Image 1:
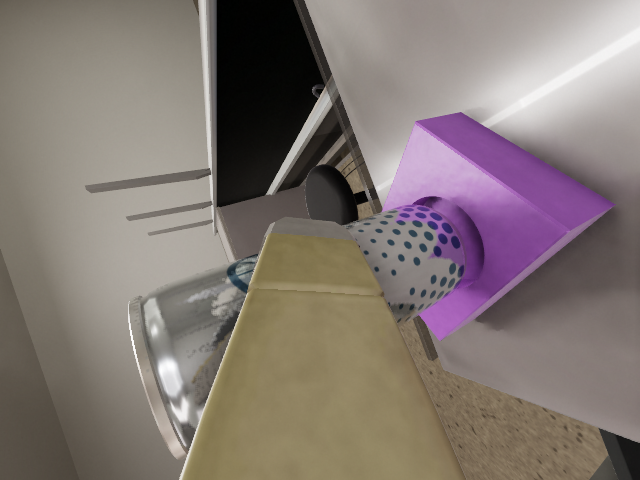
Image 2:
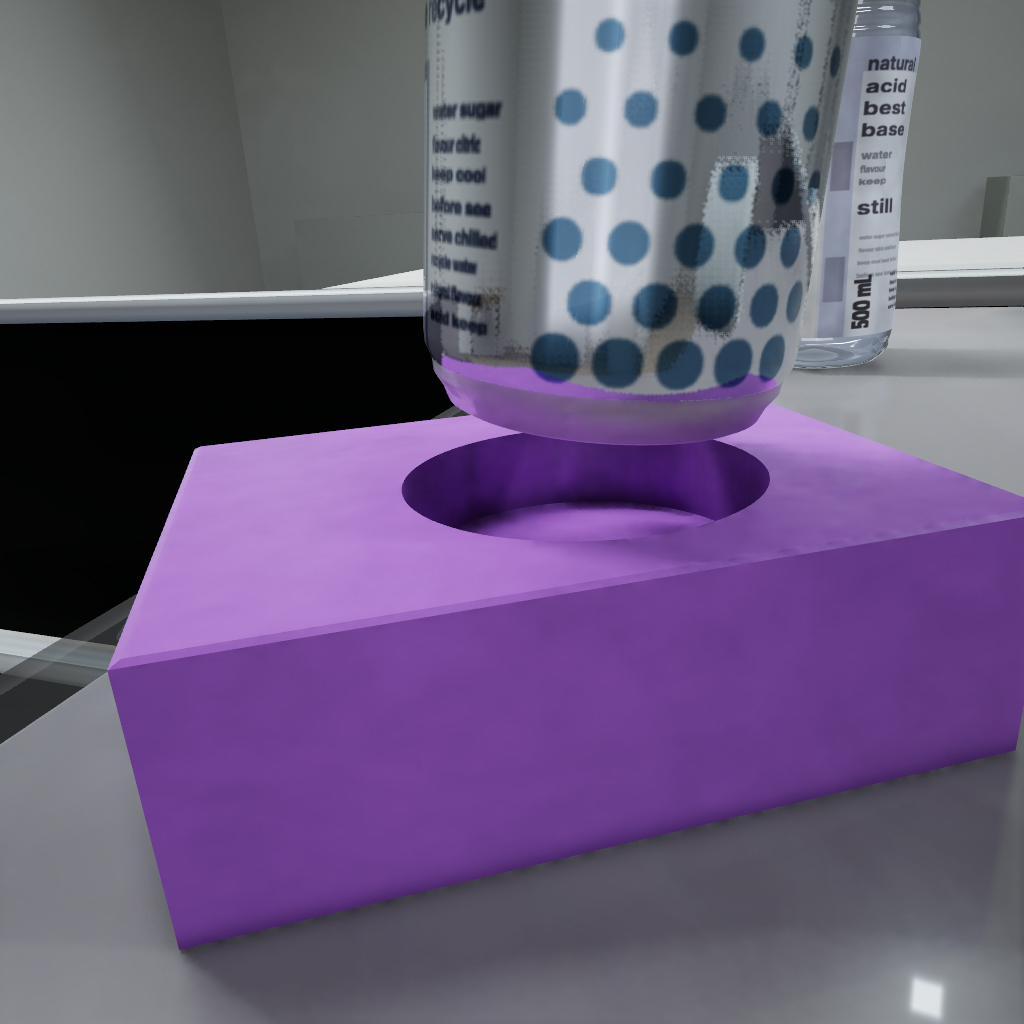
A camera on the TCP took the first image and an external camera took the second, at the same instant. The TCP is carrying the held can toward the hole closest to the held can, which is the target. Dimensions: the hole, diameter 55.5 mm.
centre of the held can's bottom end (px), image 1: (427, 247)
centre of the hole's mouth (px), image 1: (437, 243)
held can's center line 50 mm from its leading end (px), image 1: (357, 280)
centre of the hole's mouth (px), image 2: (581, 473)
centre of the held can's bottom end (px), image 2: (601, 402)
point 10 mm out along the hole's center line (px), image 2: (580, 409)
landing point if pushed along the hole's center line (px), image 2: (602, 472)
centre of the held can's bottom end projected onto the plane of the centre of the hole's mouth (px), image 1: (441, 241)

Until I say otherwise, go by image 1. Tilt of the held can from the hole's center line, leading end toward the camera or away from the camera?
away

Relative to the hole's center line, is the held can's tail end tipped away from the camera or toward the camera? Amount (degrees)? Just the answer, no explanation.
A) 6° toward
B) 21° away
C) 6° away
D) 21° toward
A

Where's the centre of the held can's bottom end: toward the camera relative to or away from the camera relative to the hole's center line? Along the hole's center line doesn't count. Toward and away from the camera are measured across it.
toward

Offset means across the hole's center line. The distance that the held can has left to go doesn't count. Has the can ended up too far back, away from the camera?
No

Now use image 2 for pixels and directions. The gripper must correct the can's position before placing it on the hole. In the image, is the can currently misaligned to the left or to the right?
To the right

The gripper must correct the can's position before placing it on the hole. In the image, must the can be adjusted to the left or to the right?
To the left

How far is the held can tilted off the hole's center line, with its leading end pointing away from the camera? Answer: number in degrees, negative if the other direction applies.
1

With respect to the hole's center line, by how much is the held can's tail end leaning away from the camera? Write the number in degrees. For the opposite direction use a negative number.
-1
